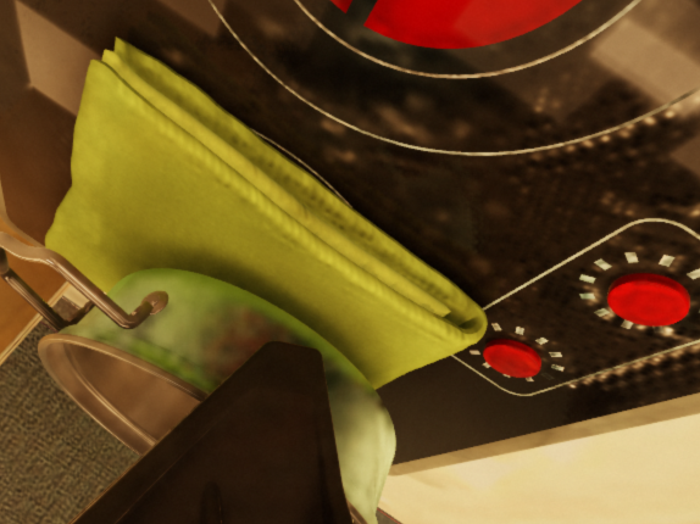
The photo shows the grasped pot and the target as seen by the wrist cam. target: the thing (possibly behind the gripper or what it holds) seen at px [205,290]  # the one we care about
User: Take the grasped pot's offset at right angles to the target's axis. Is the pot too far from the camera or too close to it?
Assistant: Too far from the camera, by 7.0 mm.
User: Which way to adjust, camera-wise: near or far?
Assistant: Near.
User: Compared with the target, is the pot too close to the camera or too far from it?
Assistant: Too far
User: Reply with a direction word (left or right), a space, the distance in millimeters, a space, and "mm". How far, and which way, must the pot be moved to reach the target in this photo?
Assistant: left 23.1 mm
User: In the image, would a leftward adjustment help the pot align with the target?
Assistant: Yes
